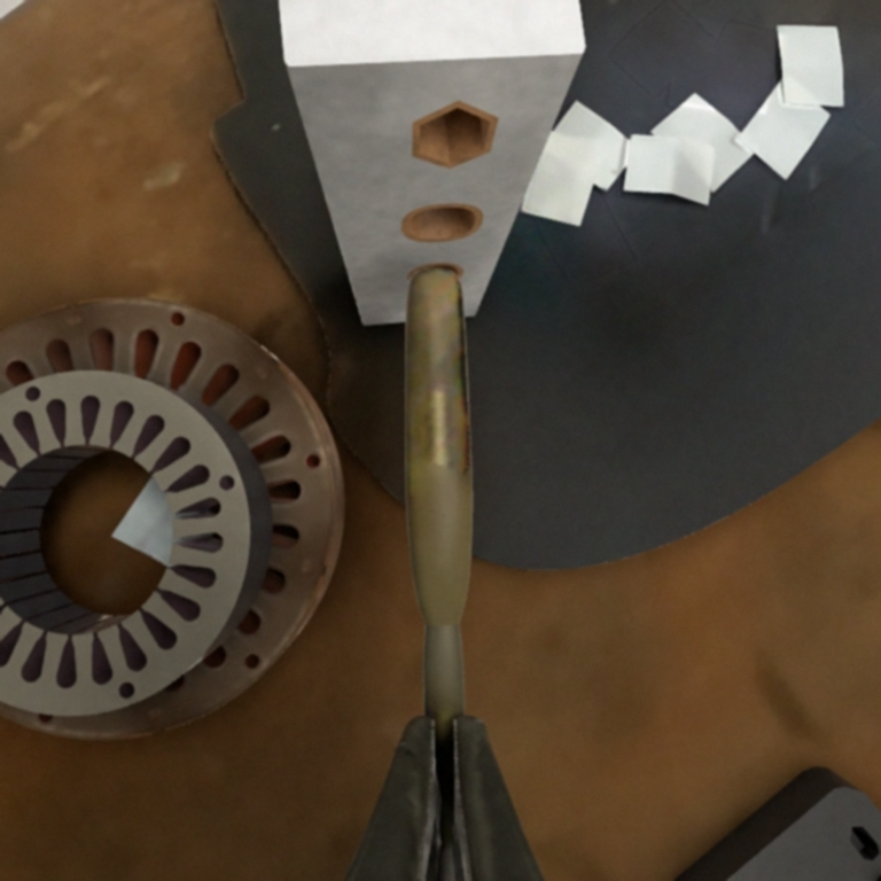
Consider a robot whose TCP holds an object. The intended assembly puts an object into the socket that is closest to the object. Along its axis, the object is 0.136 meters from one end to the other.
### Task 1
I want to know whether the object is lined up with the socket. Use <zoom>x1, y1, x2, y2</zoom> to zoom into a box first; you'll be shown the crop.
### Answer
<zoom>290, 150, 620, 480</zoom>
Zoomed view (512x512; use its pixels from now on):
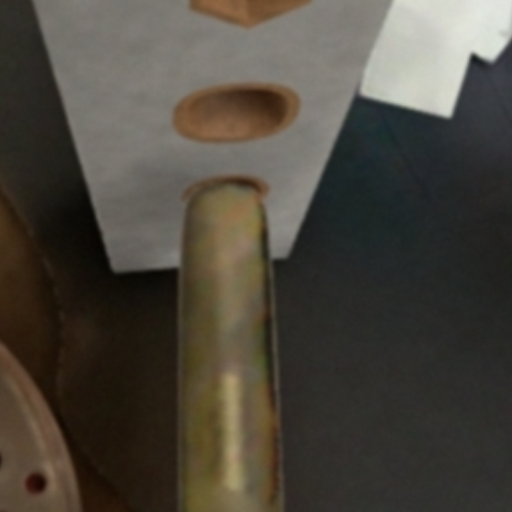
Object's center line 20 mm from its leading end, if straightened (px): (239, 335)
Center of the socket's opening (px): (236, 115)

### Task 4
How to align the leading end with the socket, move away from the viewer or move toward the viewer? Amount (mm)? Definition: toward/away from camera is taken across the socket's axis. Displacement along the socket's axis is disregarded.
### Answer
Toward, 7 mm

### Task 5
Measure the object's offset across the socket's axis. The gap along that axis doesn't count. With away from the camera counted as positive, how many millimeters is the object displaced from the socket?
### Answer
7 mm

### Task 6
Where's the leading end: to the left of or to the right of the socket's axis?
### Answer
Left

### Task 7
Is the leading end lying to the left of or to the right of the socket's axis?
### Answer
Left
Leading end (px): (223, 195)
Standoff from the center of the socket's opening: 8 mm

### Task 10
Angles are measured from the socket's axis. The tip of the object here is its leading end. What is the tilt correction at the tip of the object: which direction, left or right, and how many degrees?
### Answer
Left, 4.9°

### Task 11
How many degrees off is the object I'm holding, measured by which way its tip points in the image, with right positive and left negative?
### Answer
4.9°
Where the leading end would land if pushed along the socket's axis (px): (217, 142)
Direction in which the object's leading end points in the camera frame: [-0.02, -0.99, 0.16]

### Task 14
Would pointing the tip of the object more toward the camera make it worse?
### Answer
No

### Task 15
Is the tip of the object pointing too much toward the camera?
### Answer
No
